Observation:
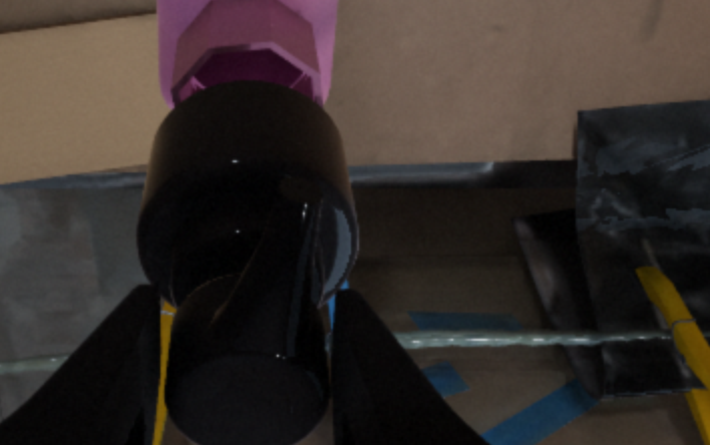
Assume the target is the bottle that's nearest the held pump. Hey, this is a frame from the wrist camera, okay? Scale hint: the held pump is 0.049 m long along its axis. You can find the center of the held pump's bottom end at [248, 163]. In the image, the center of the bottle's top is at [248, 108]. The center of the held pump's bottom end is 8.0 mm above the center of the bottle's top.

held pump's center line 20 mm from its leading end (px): [247, 241]
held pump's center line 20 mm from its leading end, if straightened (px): [249, 244]
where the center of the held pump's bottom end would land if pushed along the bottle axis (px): [247, 136]
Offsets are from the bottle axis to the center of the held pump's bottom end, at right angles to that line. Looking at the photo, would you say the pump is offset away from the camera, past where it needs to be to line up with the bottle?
Yes
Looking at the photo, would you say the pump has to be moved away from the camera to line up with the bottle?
No
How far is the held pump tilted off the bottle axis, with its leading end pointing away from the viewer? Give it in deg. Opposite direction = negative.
1
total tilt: 2°
